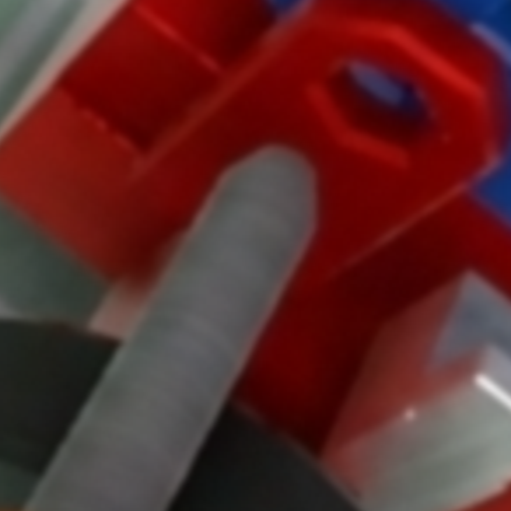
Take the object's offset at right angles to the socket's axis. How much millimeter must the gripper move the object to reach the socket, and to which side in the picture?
3.9 mm to the right
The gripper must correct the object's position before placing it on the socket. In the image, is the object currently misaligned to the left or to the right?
To the left
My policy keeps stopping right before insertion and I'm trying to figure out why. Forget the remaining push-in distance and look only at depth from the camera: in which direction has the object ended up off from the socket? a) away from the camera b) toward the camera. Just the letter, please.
a
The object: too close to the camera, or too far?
Too far
